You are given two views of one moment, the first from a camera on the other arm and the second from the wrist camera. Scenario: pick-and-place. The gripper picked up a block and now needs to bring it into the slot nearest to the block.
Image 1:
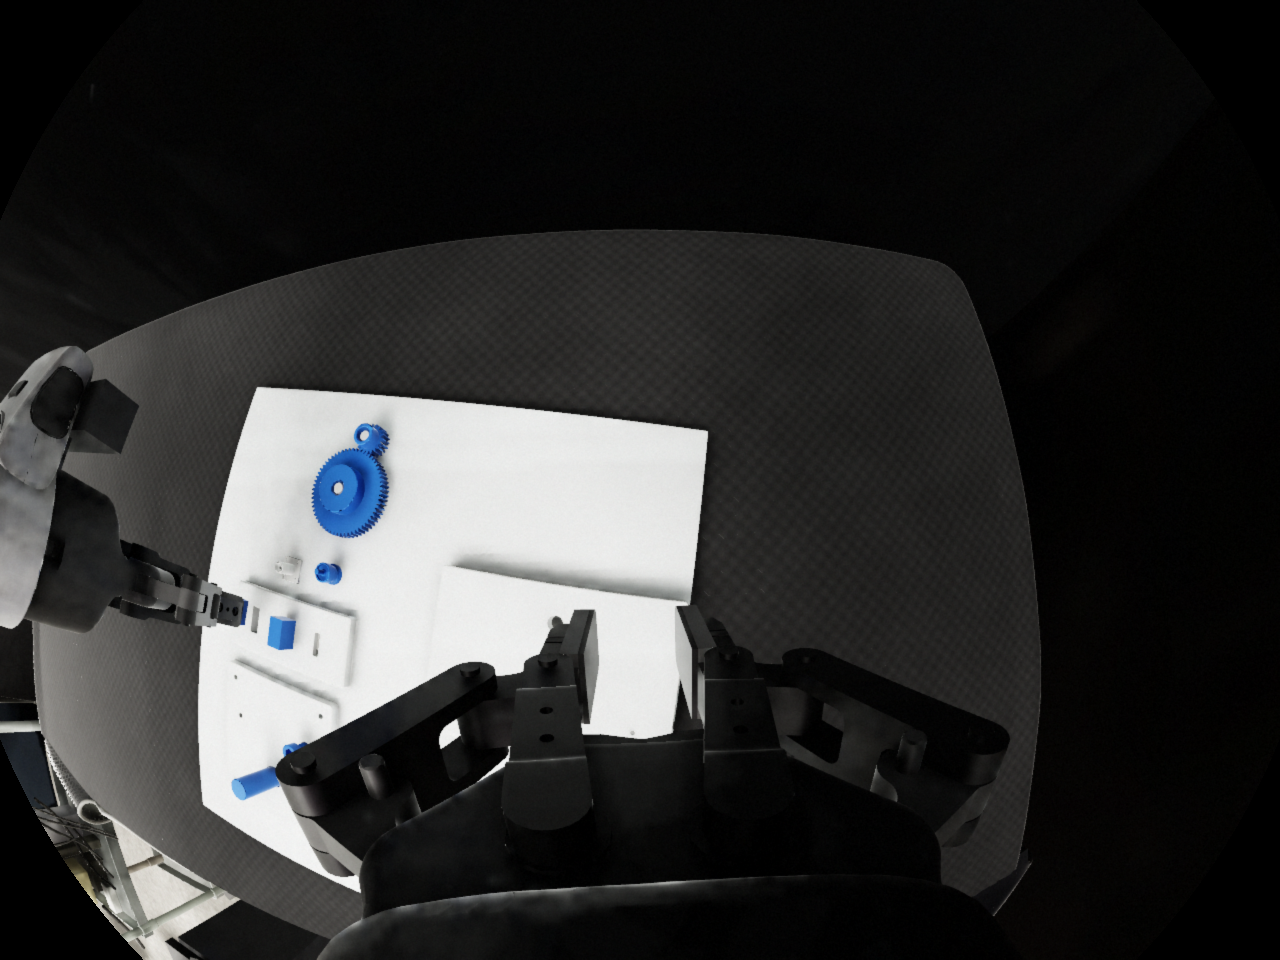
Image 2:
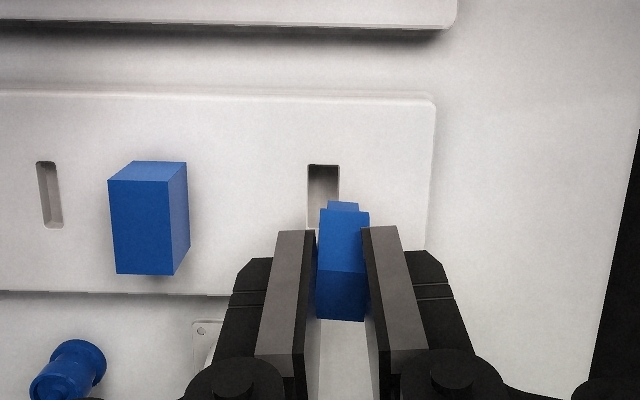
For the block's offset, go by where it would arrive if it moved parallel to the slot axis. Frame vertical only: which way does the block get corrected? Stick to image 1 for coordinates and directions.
Toward the bottom

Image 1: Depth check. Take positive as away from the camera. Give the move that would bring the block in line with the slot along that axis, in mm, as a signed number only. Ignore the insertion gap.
-3

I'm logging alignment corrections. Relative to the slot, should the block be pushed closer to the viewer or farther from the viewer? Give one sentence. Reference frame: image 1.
It should be pushed closer to the viewer.

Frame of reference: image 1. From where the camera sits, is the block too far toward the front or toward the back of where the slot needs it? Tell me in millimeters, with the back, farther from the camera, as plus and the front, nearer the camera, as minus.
+3 mm

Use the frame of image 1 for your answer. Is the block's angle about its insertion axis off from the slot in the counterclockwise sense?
No.

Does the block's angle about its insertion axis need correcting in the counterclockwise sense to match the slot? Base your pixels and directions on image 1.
Yes.
